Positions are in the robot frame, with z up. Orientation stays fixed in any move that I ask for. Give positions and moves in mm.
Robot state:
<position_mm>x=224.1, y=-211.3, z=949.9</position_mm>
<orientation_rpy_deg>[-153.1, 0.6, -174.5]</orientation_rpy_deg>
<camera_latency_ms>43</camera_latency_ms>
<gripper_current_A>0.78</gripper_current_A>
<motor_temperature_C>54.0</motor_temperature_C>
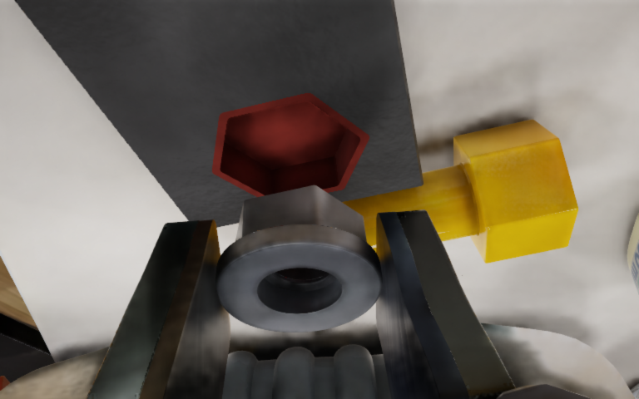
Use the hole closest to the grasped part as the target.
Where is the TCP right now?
x=224.1, y=-211.3, z=949.9

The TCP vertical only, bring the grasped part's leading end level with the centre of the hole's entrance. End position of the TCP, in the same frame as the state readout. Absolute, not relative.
x=224.1, y=-211.3, z=936.9
